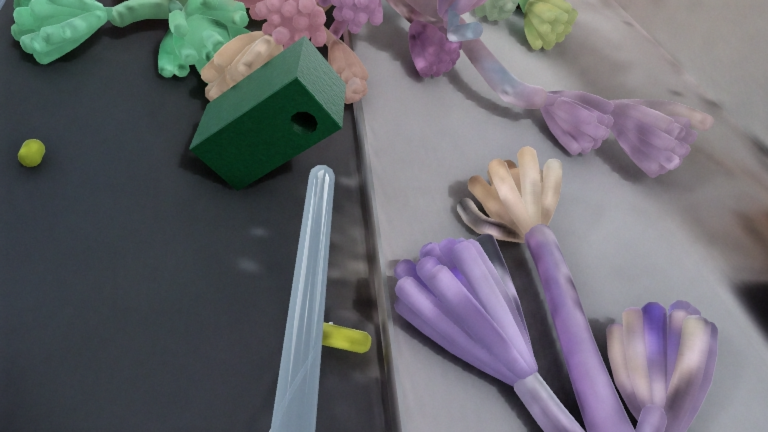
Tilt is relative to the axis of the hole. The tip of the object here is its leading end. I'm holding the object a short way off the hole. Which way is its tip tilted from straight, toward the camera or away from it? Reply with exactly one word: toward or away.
away
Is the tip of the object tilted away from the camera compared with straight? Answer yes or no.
yes
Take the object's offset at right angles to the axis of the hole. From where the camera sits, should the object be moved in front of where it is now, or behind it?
in front
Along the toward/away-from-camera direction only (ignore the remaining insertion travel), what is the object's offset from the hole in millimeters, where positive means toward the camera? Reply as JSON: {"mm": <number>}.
{"mm": -1}
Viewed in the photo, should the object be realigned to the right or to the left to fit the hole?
Left
